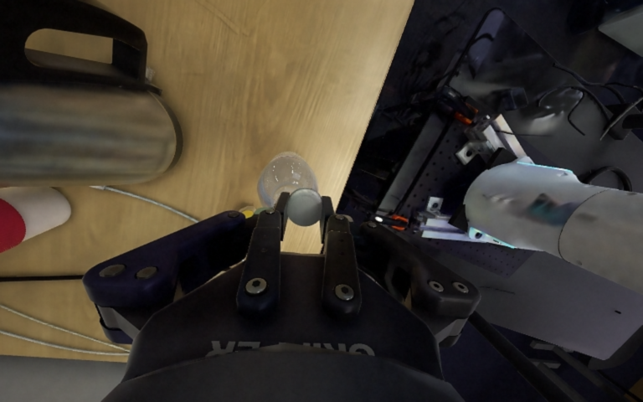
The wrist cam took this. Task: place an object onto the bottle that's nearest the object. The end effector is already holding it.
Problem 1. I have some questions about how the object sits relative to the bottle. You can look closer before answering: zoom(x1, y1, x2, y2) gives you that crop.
zoom(260, 160, 380, 280)
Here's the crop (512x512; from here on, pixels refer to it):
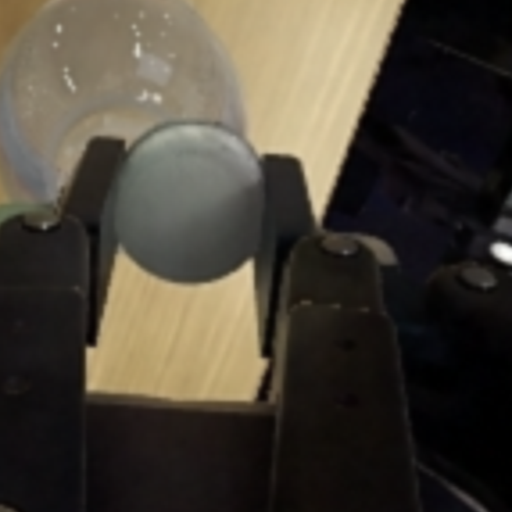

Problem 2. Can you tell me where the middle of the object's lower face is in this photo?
x=191, y=192

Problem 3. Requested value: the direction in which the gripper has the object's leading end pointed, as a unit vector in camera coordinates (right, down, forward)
[-0.07, -0.31, 0.95]

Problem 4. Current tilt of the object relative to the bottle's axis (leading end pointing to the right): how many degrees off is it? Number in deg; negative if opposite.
5.2

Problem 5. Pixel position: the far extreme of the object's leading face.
x=199, y=262

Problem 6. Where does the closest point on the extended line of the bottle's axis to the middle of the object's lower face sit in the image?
x=119, y=193

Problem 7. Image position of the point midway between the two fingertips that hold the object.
x=191, y=197

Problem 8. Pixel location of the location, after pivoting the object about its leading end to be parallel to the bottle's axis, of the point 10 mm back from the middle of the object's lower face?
x=196, y=209

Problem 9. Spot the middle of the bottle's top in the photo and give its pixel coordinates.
x=119, y=182

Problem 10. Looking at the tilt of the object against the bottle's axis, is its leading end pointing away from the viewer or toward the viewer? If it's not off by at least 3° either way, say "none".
none

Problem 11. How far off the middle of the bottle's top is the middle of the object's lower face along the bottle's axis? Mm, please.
6.3 mm

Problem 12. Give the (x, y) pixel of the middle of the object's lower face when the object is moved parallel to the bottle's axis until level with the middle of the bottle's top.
x=189, y=182
